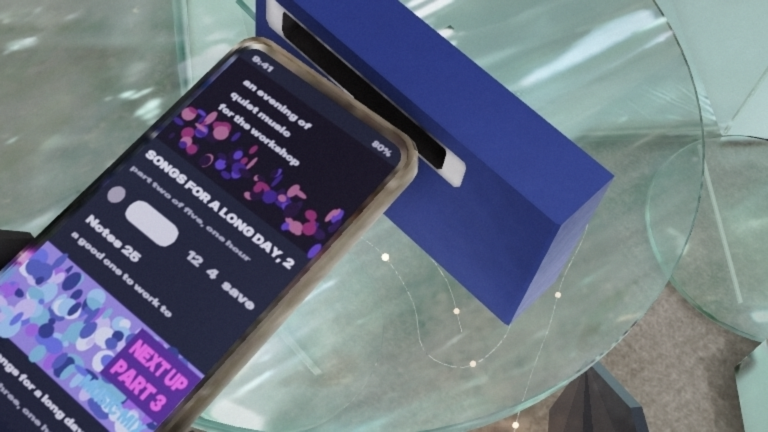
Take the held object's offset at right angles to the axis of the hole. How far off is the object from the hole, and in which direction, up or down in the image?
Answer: 2.7 mm up
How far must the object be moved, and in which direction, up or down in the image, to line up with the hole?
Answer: 2.7 mm down
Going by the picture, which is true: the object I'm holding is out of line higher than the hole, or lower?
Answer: higher
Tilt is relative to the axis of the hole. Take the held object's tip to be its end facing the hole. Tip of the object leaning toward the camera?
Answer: Yes
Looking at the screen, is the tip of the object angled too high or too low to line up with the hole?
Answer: Too high
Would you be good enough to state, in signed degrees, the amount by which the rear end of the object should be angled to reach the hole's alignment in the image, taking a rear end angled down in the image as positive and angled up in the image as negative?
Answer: -10°
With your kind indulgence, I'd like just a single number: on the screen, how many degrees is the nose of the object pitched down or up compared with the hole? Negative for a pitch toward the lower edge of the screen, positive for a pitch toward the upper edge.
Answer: +10°
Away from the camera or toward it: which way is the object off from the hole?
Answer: away
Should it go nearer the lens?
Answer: Yes
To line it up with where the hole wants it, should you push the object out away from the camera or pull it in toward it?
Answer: Pull in
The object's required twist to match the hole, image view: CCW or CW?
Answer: CW
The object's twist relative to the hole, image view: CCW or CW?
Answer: CCW
